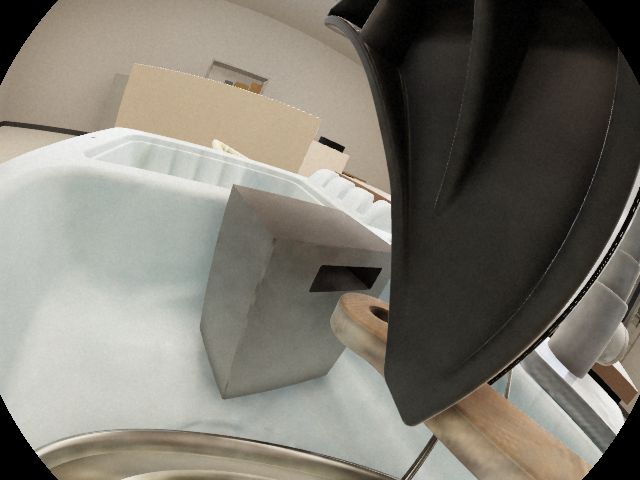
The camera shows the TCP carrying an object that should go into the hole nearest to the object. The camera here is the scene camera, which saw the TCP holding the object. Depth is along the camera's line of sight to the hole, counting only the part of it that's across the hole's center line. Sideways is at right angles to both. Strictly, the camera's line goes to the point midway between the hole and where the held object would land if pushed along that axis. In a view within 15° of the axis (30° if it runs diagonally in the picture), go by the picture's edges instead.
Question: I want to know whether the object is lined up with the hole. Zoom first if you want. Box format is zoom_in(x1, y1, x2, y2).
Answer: zoom_in(220, 150, 550, 480)
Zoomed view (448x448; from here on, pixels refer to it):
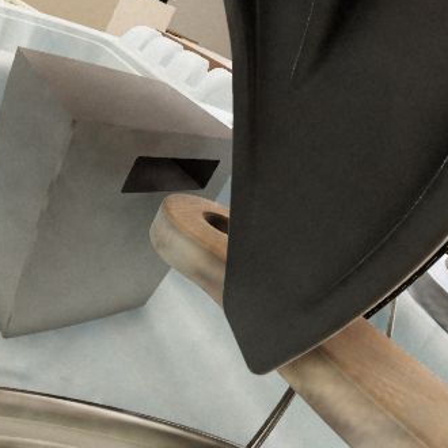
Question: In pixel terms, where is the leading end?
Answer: (183, 207)
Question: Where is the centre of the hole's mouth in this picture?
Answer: (176, 175)
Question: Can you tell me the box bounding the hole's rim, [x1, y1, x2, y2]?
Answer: [119, 156, 221, 193]
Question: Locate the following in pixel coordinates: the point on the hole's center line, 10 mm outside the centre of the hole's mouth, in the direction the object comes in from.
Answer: (204, 203)
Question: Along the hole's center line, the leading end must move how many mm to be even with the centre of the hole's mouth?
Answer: 5.8 mm
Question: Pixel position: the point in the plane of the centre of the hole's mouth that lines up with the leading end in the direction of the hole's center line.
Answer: (168, 192)
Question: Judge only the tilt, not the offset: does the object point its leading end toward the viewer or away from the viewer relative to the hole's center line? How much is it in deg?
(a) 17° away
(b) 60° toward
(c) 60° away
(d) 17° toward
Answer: a
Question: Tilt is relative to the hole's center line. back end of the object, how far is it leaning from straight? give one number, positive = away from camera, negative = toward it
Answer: -17°
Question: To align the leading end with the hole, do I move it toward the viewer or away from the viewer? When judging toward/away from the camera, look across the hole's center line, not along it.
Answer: toward
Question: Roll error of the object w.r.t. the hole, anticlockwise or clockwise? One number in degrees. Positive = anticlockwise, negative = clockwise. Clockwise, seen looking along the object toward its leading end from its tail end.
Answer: -4
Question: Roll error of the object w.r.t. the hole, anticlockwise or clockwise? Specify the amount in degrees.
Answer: clockwise, 4°
